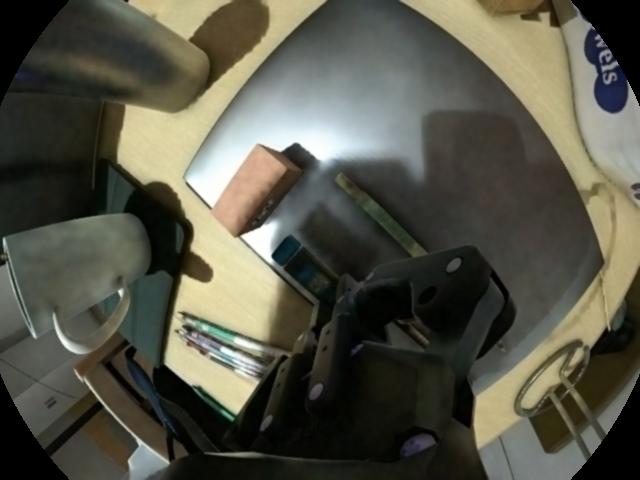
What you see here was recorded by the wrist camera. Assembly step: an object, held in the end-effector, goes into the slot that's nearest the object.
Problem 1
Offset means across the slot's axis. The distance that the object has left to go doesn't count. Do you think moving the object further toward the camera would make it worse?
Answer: No
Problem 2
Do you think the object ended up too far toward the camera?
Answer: No
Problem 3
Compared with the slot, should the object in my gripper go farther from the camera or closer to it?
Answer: It should go closer to the camera.
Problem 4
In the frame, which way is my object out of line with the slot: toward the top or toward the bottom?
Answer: bottom
